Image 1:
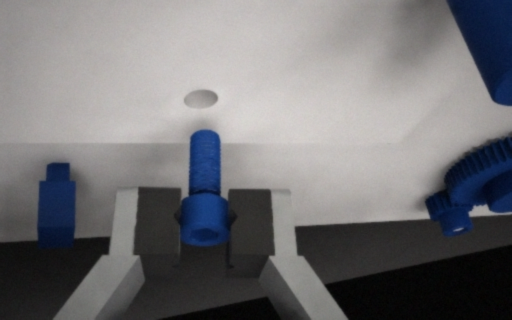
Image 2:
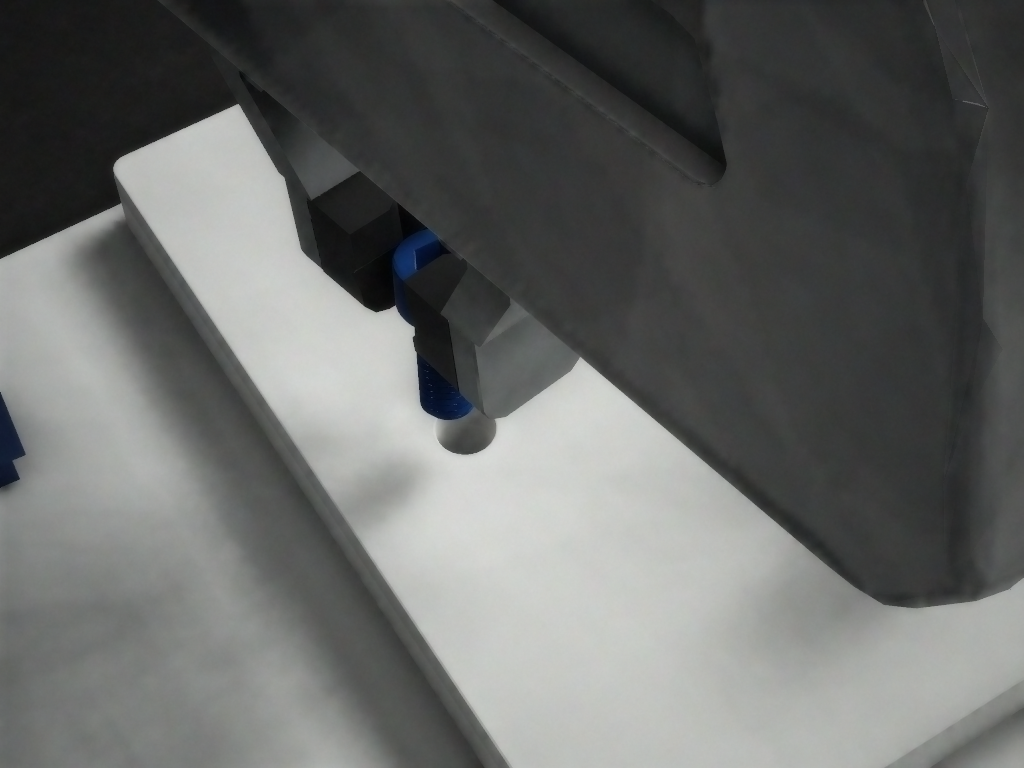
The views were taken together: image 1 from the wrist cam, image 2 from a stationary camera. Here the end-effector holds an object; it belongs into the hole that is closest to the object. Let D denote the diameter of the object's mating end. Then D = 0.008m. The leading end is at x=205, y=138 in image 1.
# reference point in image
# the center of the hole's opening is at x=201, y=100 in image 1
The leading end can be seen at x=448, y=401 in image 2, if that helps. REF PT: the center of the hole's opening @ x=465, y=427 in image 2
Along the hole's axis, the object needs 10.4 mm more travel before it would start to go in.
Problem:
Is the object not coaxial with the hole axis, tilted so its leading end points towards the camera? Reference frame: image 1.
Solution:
no
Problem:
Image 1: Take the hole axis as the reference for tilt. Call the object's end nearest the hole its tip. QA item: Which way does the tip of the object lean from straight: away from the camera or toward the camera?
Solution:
The tip leans 6° away from the camera.
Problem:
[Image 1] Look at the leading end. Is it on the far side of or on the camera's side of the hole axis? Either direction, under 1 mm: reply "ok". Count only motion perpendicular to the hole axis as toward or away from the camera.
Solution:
far side
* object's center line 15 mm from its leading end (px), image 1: x=204, y=187
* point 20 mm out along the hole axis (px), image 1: x=209, y=165
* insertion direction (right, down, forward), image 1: [-0.16, -0.87, 0.46]
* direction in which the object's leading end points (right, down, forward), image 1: [-0.05, -0.83, 0.56]
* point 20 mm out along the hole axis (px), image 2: x=461, y=351
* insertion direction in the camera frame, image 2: [0.01, 0.55, 0.83]
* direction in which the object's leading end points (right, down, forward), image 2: [0.02, 0.68, 0.74]
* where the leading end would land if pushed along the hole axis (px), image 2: x=450, y=439
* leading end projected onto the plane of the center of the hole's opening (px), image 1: x=201, y=106
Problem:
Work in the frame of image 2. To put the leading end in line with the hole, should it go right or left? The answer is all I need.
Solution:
right
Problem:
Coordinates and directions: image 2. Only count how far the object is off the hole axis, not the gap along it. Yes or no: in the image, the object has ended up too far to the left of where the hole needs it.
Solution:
Yes
